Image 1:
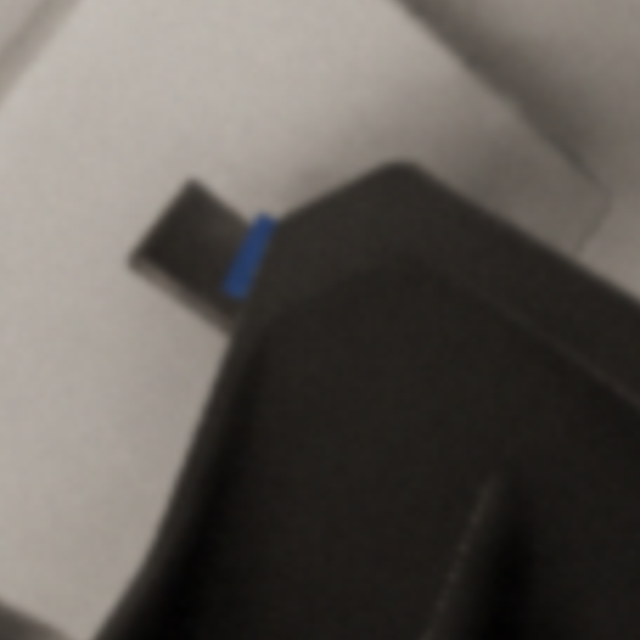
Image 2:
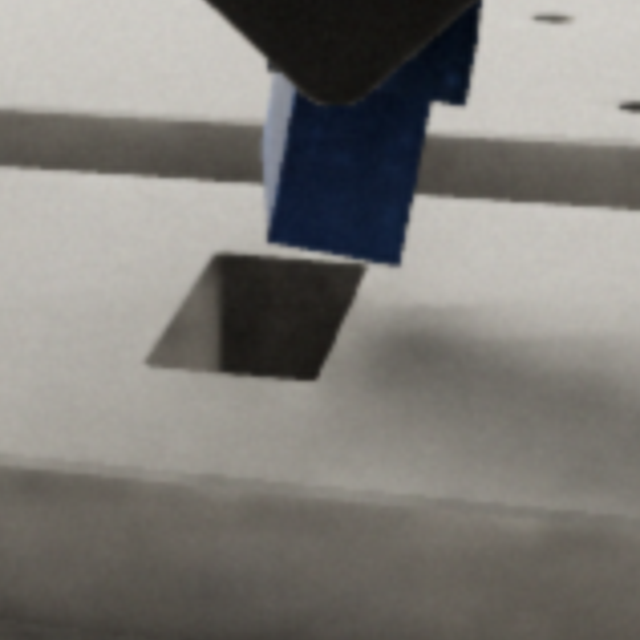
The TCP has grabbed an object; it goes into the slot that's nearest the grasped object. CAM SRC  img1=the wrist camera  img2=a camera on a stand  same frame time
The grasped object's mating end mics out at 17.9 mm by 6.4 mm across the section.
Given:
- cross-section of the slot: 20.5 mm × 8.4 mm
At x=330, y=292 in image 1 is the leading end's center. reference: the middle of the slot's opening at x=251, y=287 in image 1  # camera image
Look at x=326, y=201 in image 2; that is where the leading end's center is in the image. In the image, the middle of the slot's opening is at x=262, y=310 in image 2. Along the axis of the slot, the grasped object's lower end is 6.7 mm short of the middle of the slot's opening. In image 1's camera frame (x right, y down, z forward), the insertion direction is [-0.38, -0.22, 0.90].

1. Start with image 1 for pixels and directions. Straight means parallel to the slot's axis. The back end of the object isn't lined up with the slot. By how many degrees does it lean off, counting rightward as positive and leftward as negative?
+6°
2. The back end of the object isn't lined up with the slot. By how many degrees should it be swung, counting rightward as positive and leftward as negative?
-6°
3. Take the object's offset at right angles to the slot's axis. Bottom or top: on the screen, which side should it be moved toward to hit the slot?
bottom
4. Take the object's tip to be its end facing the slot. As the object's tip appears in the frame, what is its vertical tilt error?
Tip tilted down
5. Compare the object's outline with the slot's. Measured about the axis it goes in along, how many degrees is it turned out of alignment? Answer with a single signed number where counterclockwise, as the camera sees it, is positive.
+10 degrees
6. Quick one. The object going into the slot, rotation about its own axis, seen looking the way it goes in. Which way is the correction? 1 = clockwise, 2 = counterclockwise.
1
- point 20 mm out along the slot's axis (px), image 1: x=358, y=384
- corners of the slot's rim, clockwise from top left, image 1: x=190, y=175, x=369, y=308, x=308, y=390, x=124, y=263
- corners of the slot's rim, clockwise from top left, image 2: x=216, y=250, x=368, y=261, x=316, y=380, x=142, y=364
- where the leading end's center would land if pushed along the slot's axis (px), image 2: x=326, y=328
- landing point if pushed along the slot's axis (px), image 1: x=296, y=264
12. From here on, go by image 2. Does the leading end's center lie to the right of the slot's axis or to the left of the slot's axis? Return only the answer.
right
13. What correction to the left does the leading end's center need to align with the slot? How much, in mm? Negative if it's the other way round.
3.2
